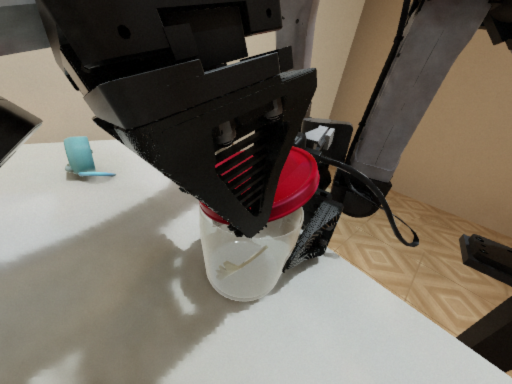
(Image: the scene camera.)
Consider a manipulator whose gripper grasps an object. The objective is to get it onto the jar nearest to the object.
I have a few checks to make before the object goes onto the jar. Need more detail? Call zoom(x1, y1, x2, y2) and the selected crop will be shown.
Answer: zoom(150, 130, 360, 340)
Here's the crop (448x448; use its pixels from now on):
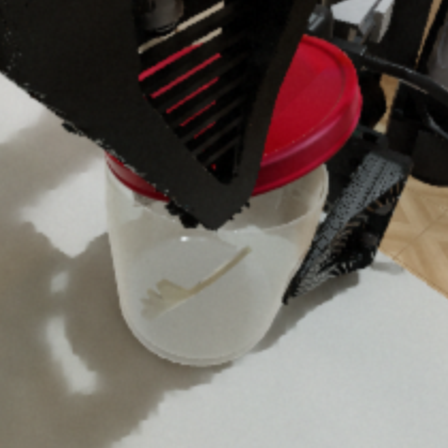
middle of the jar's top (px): x=219, y=154
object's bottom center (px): x=227, y=110
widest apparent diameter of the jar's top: 224 px
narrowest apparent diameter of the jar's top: 124 px
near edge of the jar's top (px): x=207, y=231
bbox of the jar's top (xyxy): [106, 105, 329, 232]
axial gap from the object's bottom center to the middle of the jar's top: 21.0 mm
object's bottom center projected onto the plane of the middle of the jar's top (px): x=220, y=154

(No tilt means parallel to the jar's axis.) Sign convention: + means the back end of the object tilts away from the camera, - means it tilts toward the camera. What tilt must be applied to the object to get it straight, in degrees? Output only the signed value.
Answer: +9

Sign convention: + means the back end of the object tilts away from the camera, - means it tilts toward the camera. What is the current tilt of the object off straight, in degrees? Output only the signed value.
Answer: -9

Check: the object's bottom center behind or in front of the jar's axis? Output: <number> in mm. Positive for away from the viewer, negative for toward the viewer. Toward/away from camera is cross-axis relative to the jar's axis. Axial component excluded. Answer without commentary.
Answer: -0.2

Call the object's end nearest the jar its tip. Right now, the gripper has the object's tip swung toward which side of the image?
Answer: Right

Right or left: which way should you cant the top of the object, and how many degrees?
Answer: Right, 20 degrees
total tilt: 22°
